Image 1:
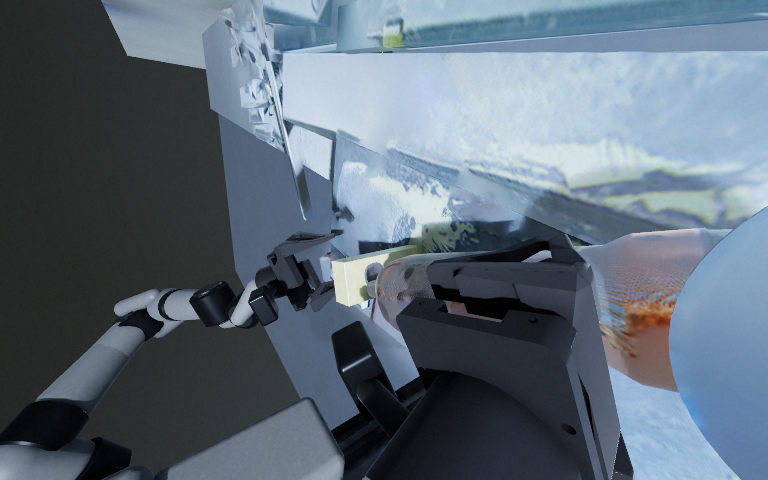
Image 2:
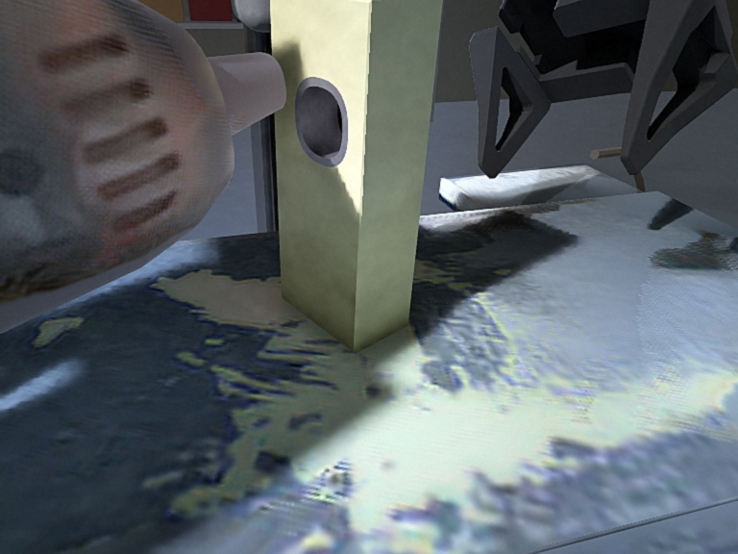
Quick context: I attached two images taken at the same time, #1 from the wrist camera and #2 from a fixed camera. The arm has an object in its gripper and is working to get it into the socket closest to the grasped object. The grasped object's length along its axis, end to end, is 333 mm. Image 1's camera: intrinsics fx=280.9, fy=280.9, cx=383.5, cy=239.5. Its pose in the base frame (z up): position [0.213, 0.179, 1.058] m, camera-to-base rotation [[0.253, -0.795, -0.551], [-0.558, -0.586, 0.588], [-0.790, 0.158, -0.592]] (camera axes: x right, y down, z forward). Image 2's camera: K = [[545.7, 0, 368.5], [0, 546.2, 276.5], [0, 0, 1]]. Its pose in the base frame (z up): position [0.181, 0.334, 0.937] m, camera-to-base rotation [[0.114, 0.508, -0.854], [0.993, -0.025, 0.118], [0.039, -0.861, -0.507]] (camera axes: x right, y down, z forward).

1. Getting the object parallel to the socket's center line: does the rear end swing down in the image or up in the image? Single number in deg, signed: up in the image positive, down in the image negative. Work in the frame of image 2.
8

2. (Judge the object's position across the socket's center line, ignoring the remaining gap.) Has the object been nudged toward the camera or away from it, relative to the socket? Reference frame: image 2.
Away from it

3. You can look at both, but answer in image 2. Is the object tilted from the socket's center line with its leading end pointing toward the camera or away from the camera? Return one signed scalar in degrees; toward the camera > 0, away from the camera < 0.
-3

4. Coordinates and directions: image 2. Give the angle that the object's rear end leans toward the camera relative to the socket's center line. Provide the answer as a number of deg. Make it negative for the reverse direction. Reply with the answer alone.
3
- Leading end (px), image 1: [373, 288]
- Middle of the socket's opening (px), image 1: [374, 274]
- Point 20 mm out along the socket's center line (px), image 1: [385, 276]
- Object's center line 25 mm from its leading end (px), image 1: [390, 289]
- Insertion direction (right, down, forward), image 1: [-0.60, -0.01, 0.80]
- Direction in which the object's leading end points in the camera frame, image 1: [-0.68, 0.09, 0.73]
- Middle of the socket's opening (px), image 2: [320, 122]
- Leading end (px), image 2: [268, 81]
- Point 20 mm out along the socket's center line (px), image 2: [264, 133]
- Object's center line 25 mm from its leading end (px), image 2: [194, 104]
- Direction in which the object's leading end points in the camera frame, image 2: [0.68, -0.45, 0.58]
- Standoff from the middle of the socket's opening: 11.0 mm
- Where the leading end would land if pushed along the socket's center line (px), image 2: [298, 77]
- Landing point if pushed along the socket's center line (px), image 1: [367, 286]

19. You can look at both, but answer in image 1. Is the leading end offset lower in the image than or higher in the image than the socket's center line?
Lower

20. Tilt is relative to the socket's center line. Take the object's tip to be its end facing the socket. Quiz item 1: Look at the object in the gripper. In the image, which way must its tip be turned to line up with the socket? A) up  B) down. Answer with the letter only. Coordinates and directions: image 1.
A
